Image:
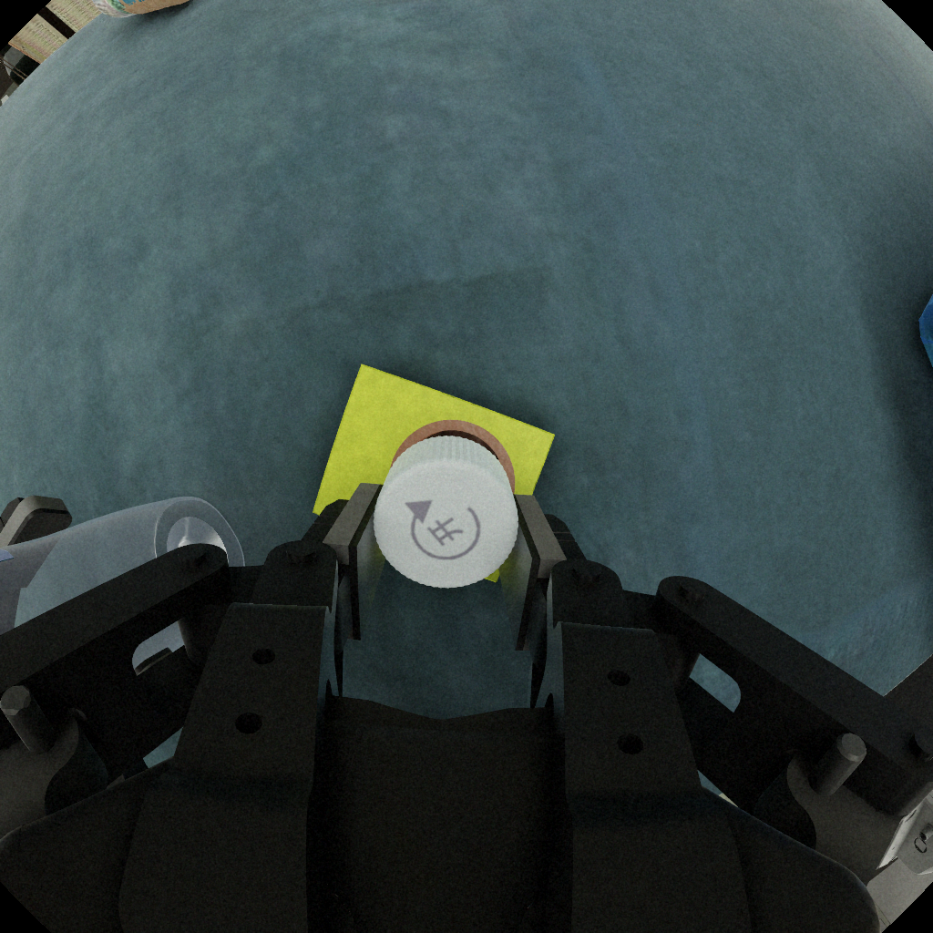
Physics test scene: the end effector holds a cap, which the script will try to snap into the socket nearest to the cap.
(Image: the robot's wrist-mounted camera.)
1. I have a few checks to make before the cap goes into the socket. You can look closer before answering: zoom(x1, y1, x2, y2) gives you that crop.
zoom(350, 360, 580, 590)
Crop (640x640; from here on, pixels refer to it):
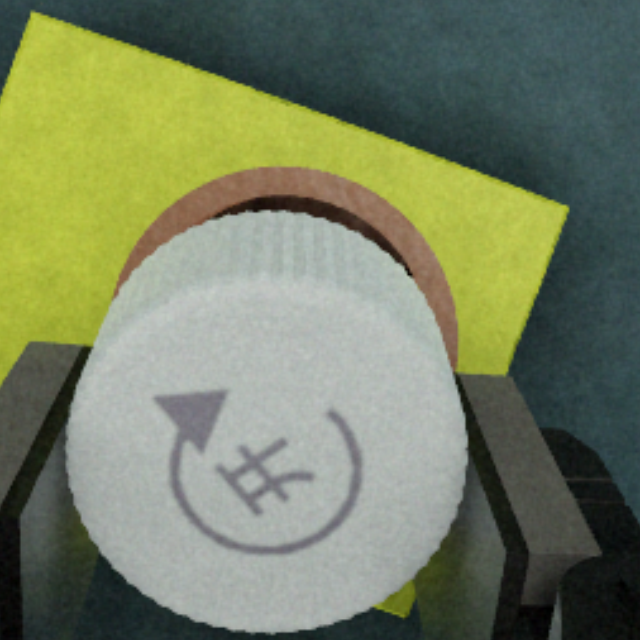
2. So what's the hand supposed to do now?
Tilt the cap's rear end 3 deg to the left and 13 deg toward the top of the picture, pivoting on its leading end. Move the cap 0.5 mm to the left. Then guide it straight in.
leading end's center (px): (270, 379)
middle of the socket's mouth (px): (281, 343)
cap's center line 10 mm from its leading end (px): (268, 425)
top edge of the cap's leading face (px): (268, 208)
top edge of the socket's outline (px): (281, 195)
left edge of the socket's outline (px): (135, 343)
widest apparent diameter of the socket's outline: 295 px
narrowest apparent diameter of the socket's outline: 290 px
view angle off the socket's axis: 8 deg
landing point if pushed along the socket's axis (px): (286, 344)
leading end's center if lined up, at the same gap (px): (264, 379)
